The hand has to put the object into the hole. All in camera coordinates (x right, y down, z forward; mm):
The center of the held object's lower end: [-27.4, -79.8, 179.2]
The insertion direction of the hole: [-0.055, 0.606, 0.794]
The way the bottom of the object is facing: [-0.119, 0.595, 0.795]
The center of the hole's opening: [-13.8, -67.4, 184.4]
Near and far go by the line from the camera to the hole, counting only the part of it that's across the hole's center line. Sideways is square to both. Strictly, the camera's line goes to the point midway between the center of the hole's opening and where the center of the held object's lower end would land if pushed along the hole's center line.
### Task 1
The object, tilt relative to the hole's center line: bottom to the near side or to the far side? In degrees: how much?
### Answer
Far side, 1°
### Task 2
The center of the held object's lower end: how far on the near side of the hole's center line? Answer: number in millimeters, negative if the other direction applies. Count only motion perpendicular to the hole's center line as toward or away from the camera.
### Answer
-7.9
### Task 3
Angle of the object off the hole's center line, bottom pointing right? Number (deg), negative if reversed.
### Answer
-4
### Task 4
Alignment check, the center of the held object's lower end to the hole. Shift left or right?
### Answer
Right
